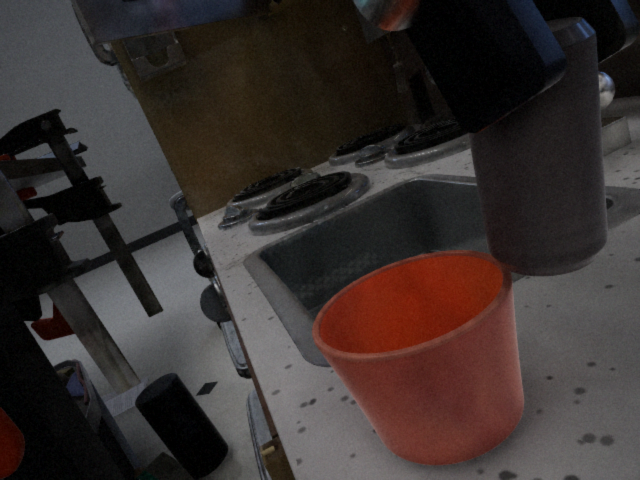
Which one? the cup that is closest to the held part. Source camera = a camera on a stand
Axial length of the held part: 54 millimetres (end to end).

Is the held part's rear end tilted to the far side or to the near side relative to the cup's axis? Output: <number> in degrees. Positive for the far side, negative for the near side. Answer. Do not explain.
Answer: -6
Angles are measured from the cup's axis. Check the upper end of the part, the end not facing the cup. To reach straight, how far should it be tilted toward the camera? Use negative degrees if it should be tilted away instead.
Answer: -6°
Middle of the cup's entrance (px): (405,296)
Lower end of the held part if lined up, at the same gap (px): (401,286)
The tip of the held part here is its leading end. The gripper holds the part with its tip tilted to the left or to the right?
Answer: The tip is tilted to the left.
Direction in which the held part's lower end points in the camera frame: [0.28, 0.88, 0.38]
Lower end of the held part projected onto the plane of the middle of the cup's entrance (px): (549,263)
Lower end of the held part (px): (546,252)
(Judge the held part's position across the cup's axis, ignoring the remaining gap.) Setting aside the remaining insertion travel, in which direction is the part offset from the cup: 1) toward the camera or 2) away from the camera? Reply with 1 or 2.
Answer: 1
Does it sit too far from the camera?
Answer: No.
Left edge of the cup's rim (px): (319,320)
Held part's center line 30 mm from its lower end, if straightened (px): (515,141)
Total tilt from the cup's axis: 9°
